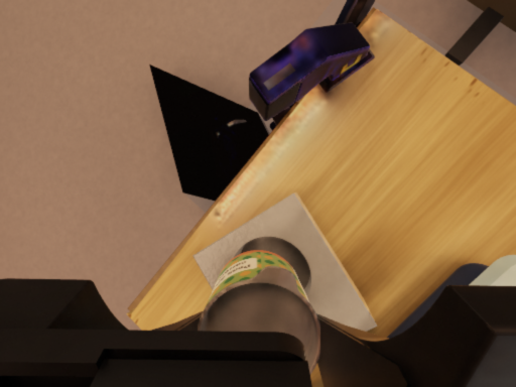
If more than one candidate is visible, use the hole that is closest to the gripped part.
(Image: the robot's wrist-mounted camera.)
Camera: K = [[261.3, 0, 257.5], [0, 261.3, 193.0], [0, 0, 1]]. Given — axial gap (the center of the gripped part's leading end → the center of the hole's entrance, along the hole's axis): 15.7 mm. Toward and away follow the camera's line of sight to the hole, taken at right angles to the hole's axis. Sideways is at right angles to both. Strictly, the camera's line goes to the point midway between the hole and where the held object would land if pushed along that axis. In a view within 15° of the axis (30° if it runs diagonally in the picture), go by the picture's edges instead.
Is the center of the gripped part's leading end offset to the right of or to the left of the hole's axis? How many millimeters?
Left, 3.5 mm
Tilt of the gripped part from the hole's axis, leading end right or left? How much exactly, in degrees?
Left, 11 degrees
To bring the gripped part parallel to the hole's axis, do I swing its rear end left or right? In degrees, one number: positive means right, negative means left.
-11
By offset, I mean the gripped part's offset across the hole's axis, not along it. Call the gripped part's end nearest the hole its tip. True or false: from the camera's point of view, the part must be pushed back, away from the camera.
False
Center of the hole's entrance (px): (269, 277)
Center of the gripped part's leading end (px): (257, 291)
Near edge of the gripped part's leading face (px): (274, 253)
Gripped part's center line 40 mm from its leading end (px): (258, 322)
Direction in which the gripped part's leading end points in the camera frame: [-0.01, -0.07, 1.00]
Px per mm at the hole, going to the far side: 1.3
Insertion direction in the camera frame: [0.18, -0.02, 0.98]
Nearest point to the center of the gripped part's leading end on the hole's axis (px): (266, 284)
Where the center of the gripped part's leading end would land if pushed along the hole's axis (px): (261, 283)
